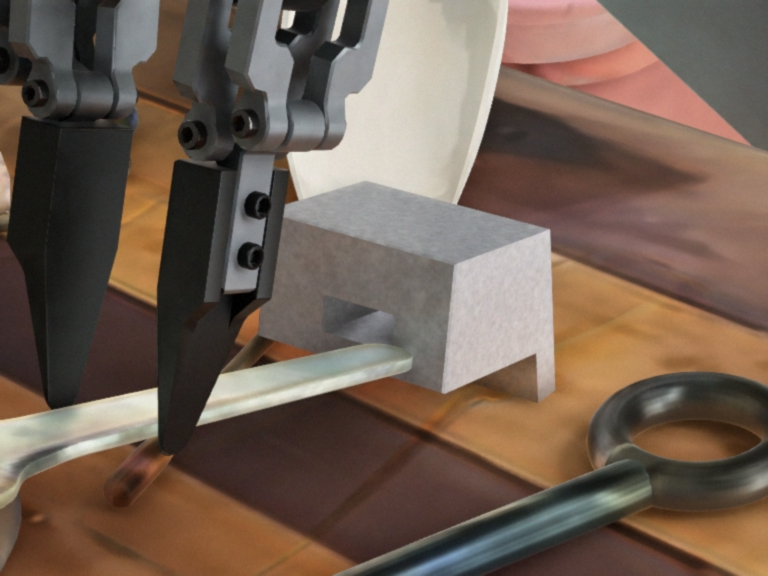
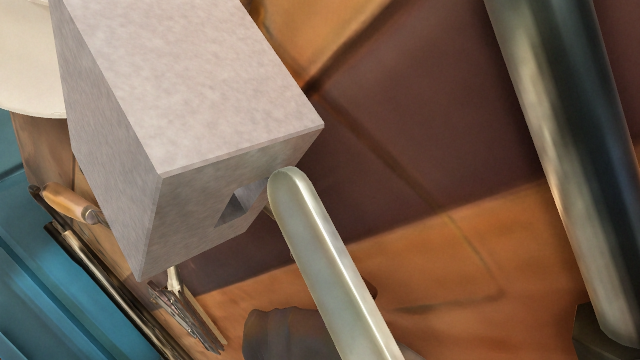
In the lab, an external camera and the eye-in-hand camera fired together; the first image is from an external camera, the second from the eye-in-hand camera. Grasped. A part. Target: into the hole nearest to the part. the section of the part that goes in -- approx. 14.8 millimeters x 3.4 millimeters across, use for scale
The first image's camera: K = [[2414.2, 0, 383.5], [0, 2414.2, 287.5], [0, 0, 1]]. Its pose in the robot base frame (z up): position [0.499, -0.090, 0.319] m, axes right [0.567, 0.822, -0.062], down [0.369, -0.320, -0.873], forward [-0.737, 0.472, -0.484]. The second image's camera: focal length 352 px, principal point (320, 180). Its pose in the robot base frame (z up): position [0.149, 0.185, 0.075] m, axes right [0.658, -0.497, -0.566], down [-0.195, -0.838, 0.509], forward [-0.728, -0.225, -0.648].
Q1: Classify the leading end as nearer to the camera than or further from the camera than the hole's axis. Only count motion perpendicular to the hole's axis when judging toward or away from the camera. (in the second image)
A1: nearer

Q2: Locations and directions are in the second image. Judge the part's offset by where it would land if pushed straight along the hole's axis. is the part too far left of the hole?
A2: no

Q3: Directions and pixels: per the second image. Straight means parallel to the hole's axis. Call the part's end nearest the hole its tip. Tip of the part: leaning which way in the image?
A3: Right

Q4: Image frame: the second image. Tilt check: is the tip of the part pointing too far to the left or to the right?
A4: right

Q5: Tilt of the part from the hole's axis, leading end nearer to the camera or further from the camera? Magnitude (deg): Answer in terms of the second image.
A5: nearer, 2°

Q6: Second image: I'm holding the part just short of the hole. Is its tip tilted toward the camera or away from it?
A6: Toward the camera.

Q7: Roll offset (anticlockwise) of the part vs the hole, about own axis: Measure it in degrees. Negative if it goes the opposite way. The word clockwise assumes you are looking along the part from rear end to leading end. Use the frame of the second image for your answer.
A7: 0

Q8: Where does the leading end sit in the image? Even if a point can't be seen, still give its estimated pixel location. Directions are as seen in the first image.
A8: (400, 354)

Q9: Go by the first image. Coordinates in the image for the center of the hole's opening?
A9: (357, 323)

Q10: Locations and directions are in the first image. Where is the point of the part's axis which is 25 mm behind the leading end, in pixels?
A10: (332, 370)

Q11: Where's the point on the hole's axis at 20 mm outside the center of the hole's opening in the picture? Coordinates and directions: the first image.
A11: (307, 342)

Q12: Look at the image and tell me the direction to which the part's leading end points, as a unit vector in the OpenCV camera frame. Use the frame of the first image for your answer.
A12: [0.62, -0.13, 0.77]

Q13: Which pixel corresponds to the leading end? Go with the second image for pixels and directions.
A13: (277, 171)

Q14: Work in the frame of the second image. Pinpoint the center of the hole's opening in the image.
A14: (241, 203)

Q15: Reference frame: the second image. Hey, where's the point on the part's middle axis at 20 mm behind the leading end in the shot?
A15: (322, 260)

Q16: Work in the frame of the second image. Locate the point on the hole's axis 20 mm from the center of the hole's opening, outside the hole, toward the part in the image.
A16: (287, 280)

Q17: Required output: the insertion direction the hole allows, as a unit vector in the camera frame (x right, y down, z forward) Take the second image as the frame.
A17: [-0.54, -0.82, 0.21]

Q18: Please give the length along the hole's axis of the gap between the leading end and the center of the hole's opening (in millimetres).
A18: 0.7 mm

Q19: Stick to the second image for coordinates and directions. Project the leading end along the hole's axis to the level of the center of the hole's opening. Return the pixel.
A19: (275, 168)

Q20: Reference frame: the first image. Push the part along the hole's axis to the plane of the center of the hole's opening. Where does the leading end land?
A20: (402, 353)
